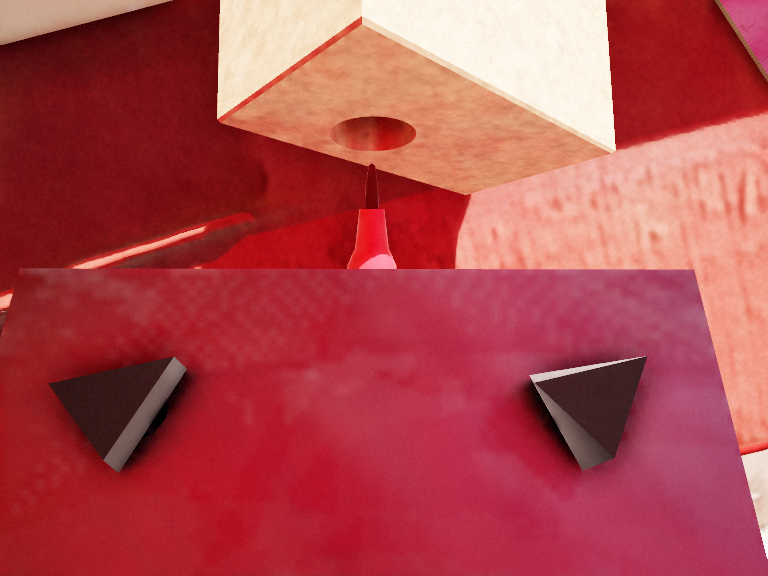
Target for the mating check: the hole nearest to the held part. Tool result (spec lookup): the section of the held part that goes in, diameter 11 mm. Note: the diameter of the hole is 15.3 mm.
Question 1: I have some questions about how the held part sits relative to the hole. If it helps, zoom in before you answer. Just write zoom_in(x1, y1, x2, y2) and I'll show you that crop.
zoom_in(210, 60, 470, 320)
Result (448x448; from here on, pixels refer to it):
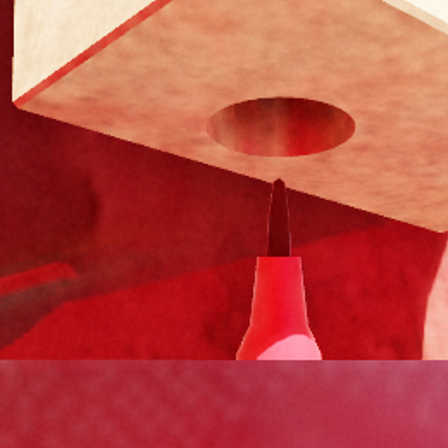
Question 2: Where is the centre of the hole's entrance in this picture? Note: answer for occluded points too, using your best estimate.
(281, 129)
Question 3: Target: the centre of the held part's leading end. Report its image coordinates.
(278, 177)
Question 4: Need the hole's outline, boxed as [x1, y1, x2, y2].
[206, 97, 355, 157]
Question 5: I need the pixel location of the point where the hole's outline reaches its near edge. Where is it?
(280, 96)
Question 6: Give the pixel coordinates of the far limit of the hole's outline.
(281, 157)
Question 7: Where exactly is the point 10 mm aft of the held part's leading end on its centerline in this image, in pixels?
(278, 276)
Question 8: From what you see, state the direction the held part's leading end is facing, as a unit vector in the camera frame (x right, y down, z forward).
[0.00, -0.99, -0.13]
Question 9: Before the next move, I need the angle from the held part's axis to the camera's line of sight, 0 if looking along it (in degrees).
85°
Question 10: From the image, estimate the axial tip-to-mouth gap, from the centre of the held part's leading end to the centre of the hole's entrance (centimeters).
0.51 cm
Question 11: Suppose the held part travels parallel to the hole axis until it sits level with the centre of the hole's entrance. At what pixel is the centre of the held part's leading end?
(278, 129)
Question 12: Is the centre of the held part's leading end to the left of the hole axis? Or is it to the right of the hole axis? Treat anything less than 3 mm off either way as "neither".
neither
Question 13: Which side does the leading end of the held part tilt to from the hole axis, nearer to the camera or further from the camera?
nearer
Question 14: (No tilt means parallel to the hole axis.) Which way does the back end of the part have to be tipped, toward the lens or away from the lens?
Toward the lens
